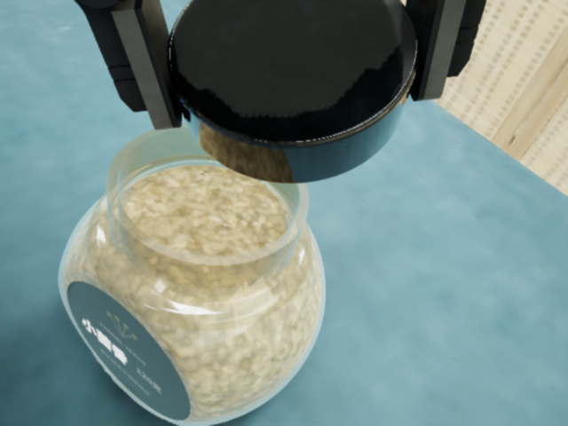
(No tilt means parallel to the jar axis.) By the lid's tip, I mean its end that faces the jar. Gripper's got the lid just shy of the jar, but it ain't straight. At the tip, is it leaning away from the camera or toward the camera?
Away
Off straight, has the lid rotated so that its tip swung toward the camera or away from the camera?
Away from the camera
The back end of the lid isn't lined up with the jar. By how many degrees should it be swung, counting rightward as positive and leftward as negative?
+12°
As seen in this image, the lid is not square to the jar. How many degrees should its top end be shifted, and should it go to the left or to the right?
12 degrees, to the right
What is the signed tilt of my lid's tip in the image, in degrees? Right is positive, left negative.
12°
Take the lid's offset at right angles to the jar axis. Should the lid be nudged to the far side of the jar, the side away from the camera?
No
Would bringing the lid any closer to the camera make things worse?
No
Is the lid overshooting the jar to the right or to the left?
right
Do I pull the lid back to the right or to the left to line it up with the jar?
left
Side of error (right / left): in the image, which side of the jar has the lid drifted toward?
Right
